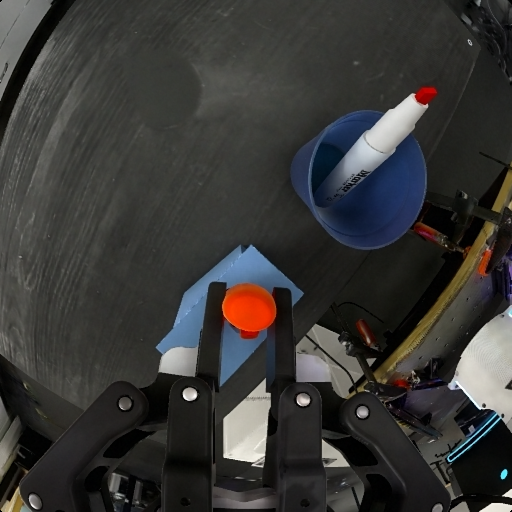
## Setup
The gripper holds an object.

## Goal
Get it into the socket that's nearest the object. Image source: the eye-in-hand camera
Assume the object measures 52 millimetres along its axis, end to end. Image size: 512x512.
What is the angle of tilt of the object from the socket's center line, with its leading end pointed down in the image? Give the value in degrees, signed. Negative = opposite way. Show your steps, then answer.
Leading end at [245, 301]
50 mm back along its center line: [251, 314]
If it were straight, that would be at [264, 304]
The difference has a component of 9.6 px down in the image
At about 3.2 px/mm, that's 9.6 / 3.2 = 3.0 mm
Its back end leans asin(3.0 / 50) = 3° that way, so its leading end points up in the image
So: -3
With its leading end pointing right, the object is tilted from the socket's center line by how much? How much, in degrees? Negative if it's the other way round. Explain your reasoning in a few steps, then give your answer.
Leading end at [245, 301]
50 mm back along its center line: [251, 314]
If it were straight, that would be at [264, 304]
The difference has a component of 13.2 px left
At about 3.18 px/mm, that's 13.2 / 3.18 = 4.2 mm
Its back end leans asin(4.2 / 50) = 5° that way, so its leading end points right
So: 5
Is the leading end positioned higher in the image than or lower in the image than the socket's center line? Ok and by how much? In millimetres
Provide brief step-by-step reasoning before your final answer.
Leading end at [245, 301], socket at [243, 306]
Gap along the axis ≈ 1.3 mm
Pushed straight in, it lands at [245, 301]
Its miss has a component of 6.0 px up in the image
Scale that way ≈ 1.93 px/mm
Offset = 6.0 / 1.93 = 3.1 mm
So: Higher, 3.1 mm
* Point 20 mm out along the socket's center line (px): [247, 309]
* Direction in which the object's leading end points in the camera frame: [-0.08, 0.10, 0.99]
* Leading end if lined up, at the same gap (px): [243, 307]
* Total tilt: 6°
